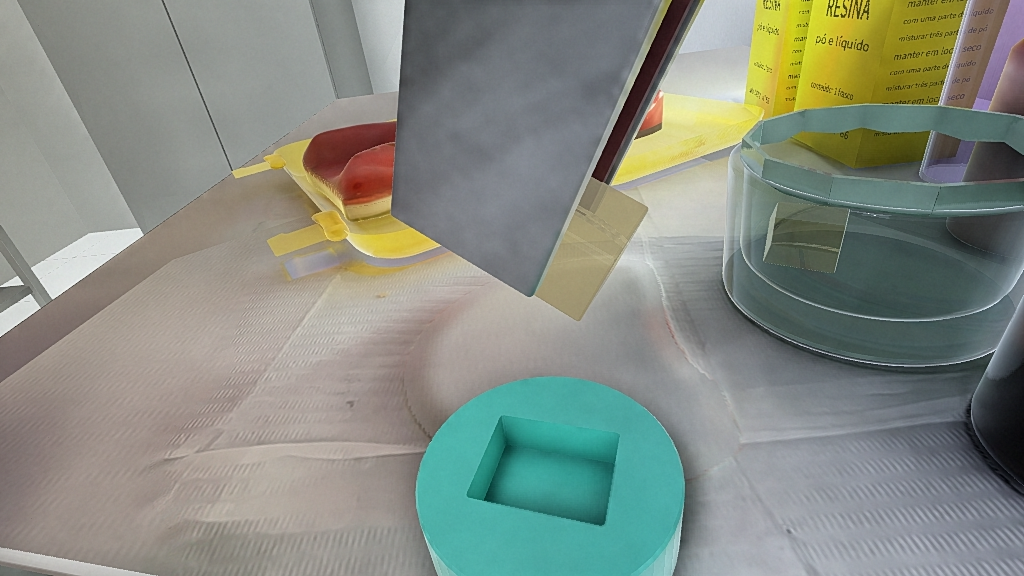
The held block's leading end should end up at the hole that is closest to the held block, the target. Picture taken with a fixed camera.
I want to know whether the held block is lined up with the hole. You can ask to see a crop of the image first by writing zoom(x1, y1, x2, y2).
zoom(360, 106, 830, 576)
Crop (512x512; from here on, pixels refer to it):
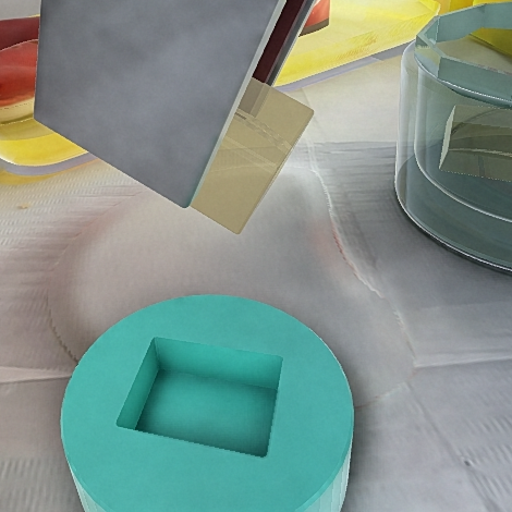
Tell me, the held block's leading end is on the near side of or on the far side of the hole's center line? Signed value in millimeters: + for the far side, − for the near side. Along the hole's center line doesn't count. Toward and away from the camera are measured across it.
16
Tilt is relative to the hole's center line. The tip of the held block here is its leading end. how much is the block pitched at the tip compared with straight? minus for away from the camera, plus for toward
-17°
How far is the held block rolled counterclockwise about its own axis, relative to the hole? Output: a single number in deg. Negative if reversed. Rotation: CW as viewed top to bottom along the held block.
-11
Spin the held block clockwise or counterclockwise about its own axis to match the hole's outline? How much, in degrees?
11 degrees counterclockwise
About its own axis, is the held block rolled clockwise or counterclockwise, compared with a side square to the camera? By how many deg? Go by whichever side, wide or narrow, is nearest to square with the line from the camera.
11 degrees clockwise
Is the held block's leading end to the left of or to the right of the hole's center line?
right
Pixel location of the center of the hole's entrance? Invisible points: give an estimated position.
[202, 389]
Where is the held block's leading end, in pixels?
[201, 170]
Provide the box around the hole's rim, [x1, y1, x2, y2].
[114, 336, 283, 458]
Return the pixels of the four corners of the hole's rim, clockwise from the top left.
[153, 336], [283, 356], [266, 458], [114, 425]
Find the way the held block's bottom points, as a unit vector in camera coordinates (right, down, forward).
[-0.26, 0.65, 0.71]
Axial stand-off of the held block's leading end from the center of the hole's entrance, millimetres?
31 mm
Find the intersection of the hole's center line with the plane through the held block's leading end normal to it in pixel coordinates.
[185, 232]
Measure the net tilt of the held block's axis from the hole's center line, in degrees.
27
